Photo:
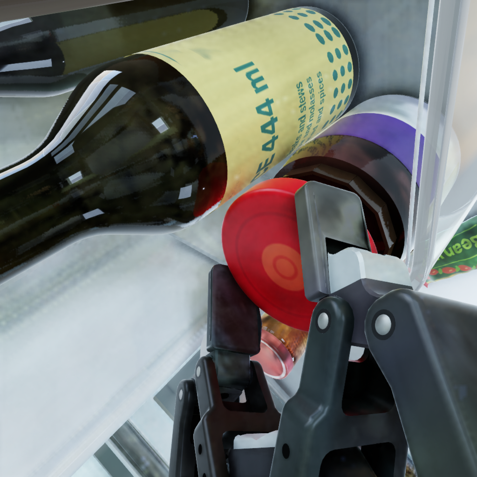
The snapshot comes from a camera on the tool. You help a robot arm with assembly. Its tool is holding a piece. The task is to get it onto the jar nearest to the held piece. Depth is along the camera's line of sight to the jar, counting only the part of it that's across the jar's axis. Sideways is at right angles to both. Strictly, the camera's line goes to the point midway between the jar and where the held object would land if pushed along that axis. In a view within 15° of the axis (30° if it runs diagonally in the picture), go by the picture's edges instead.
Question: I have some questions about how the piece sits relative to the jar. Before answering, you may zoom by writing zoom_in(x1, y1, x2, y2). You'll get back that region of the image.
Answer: zoom_in(200, 80, 470, 350)
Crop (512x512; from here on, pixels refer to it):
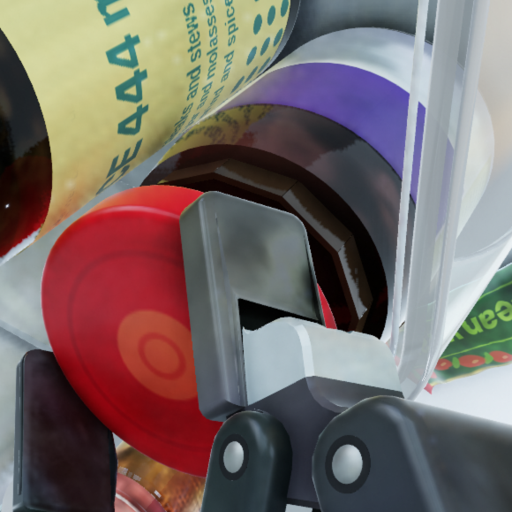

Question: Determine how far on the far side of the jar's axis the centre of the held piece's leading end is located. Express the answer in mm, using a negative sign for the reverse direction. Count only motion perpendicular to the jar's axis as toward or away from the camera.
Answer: -0.1

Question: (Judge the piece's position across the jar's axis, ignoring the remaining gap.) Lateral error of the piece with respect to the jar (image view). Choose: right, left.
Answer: Left

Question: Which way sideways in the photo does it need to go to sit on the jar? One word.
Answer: right

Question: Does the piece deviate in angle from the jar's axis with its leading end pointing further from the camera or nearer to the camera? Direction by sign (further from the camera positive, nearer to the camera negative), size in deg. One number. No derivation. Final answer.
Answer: +4

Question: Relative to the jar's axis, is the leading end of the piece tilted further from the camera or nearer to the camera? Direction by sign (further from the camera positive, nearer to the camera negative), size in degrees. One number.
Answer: +4
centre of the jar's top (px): (227, 293)
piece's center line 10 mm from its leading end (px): (164, 353)
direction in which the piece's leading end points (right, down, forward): [0.59, -0.48, 0.65]
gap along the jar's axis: 15.4 mm
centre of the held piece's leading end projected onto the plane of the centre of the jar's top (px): (225, 291)
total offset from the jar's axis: 0.7 mm
